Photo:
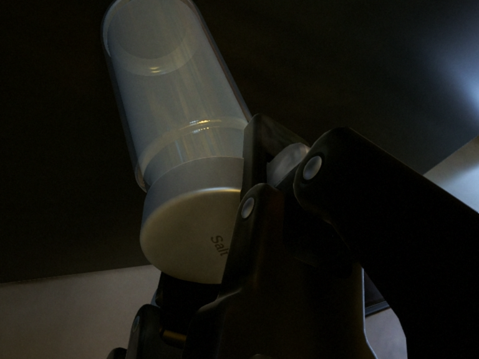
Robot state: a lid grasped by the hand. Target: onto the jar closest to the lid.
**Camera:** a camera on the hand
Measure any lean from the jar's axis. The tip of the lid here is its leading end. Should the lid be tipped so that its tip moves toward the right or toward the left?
Its tip should move toward the left.
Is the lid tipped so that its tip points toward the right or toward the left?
Its tip points toward the right.
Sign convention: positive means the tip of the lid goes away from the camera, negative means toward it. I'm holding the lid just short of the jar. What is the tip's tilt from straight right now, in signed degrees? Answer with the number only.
16.7
